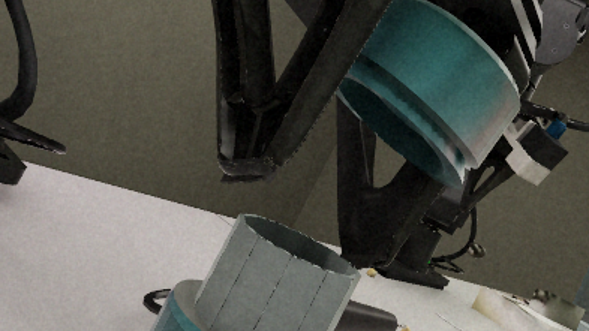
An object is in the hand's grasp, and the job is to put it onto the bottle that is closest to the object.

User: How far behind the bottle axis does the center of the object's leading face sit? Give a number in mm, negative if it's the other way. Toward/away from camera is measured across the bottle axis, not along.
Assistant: -1
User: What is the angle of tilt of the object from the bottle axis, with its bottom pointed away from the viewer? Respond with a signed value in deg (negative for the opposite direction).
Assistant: -6
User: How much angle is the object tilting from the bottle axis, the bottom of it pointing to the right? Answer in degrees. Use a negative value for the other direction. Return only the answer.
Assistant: -15
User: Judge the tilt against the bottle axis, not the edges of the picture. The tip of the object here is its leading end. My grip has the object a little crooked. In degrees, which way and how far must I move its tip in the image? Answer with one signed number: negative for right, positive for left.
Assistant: -15°
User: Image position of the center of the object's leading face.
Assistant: (388, 127)
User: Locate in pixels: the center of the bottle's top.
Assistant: (300, 244)
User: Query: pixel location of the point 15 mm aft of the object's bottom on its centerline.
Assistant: (430, 82)
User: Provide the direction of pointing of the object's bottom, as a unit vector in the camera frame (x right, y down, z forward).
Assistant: [-0.66, 0.72, -0.20]
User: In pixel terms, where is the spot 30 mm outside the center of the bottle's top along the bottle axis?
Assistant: (361, 127)
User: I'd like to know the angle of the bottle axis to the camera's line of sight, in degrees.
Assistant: 80
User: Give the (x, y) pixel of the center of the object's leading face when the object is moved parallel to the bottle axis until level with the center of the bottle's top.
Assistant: (322, 256)
